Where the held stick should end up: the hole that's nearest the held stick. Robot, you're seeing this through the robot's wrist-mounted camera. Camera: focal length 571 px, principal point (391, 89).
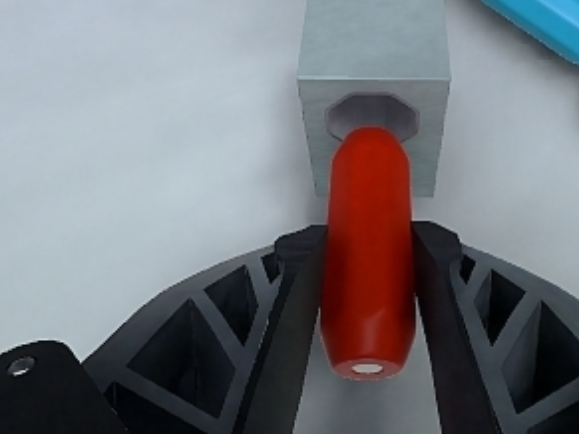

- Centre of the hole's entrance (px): (372, 122)
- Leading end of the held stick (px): (371, 142)
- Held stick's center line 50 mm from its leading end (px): (367, 357)
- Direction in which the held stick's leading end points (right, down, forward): [-0.01, -0.73, 0.68]
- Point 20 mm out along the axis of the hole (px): (370, 196)
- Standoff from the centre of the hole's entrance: 1.9 mm
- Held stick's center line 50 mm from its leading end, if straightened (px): (365, 361)
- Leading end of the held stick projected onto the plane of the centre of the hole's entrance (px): (371, 135)
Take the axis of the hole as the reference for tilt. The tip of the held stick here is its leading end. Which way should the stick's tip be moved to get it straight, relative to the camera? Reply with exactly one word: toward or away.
toward
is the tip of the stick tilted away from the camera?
yes
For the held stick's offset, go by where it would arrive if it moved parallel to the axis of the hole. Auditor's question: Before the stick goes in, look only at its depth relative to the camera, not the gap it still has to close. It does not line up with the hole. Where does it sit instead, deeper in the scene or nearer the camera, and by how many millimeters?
Deeper in the scene, 5.6 mm
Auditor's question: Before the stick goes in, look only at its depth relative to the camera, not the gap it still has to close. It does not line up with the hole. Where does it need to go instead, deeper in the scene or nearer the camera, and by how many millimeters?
Nearer the camera, 5.6 mm
